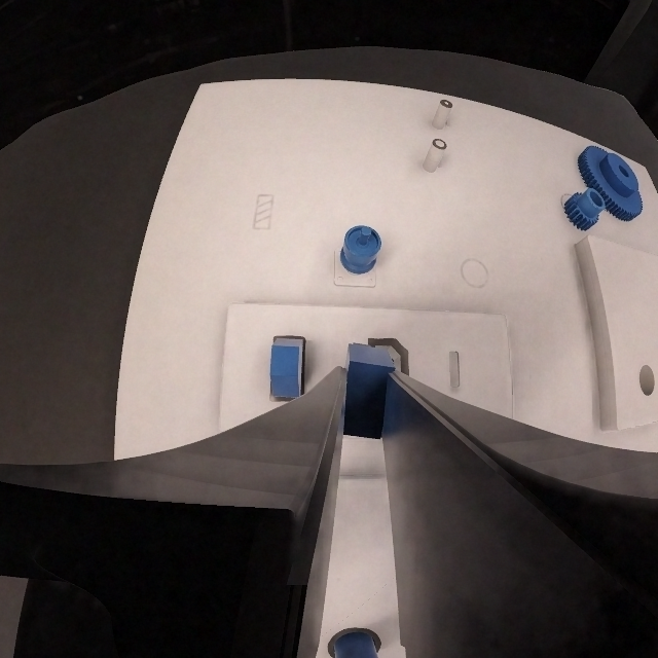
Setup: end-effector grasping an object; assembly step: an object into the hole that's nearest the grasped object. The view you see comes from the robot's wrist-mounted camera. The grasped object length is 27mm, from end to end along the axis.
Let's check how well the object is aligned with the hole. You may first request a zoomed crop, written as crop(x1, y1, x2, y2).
crop(270, 290, 430, 450)
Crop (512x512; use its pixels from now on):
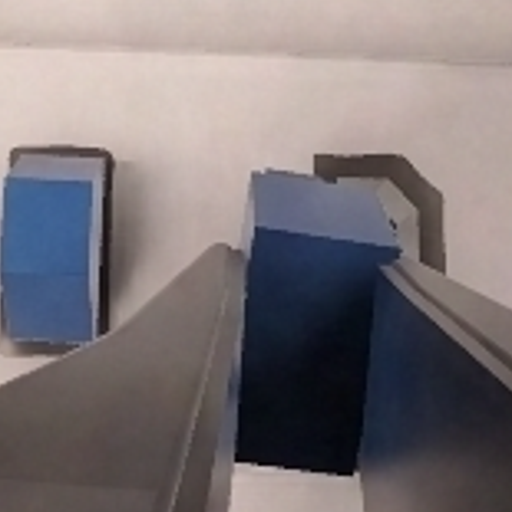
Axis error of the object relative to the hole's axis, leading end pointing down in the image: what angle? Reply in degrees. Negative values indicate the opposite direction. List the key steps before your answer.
Leading end at (289, 249)
20 mm back along its center line: (301, 326)
If it were straight, that would be at (323, 216)
The difference has a component of 106.2 px down in the image
At about 11.49 px/mm, that's 106.2 / 11.49 = 9.2 mm
Its rear end leans asin(9.2 / 20) = 27° that way, so its leading end points up in the image
Answer: -27
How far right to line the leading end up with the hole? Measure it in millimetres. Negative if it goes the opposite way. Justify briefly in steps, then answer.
Leading end at (289, 249), hole at (379, 254)
Gap along the axis ≈ 12.6 mm
Pushed straight in, it lands at (274, 265)
Its miss has a component of 105.2 px left
Scale that way ≈ 8.51 px/mm
Offset = 105.2 / 8.51 = 12.4 mm
Answer: 12.4
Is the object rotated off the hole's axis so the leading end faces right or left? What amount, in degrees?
5 degrees right
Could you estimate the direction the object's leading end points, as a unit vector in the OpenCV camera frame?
[0.04, -0.22, 0.97]
